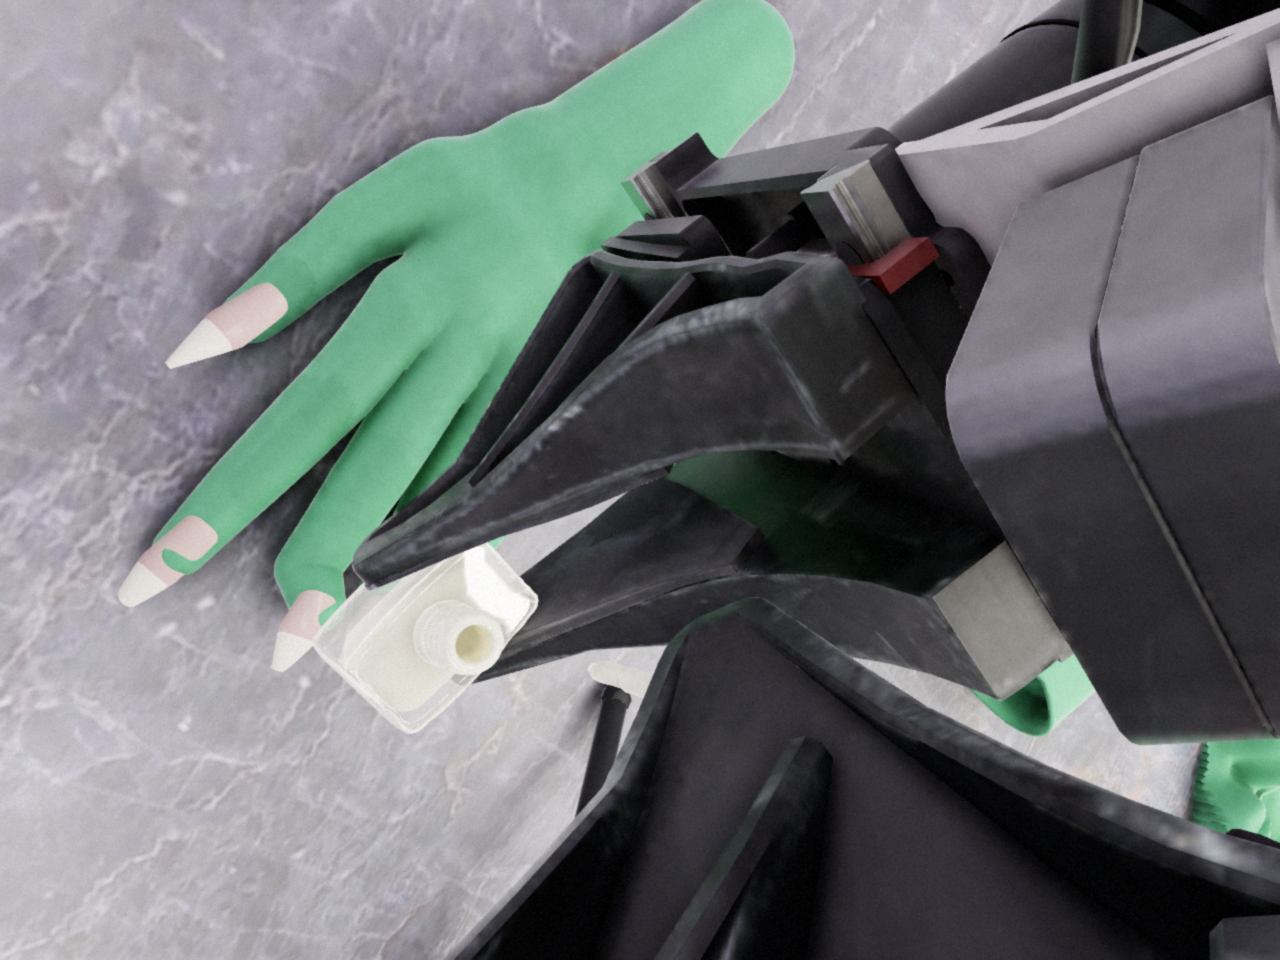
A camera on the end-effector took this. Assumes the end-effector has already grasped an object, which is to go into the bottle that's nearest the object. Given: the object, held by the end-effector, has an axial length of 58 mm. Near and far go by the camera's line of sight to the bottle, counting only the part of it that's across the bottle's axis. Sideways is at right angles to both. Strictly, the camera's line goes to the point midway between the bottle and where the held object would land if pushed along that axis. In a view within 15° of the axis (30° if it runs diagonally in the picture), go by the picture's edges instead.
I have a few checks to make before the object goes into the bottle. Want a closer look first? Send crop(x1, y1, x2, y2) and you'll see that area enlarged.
crop(390, 530, 680, 820)
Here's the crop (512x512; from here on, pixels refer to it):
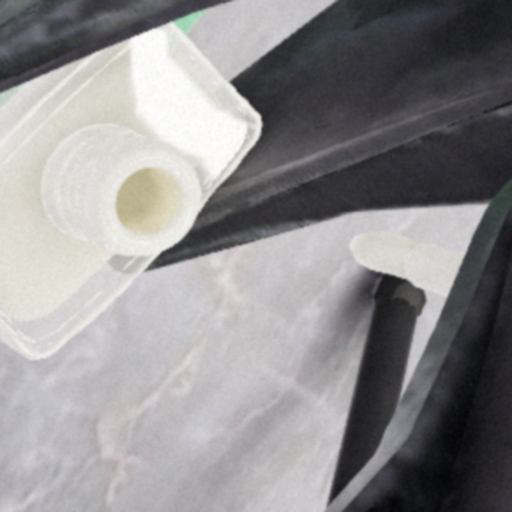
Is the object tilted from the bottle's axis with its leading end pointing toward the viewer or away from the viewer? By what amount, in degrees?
Toward, 1.3°
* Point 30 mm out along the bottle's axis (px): [287, 246]
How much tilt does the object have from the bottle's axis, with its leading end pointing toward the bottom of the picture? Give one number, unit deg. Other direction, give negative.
-0.9
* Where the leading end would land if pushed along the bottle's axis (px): [233, 204]
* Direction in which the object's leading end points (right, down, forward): [-0.53, -0.02, 0.85]
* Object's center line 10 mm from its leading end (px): [421, 264]
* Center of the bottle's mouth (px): [150, 201]
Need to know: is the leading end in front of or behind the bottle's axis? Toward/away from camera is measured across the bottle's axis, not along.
Behind
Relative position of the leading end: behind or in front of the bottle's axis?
Behind
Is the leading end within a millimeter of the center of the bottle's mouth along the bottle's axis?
No
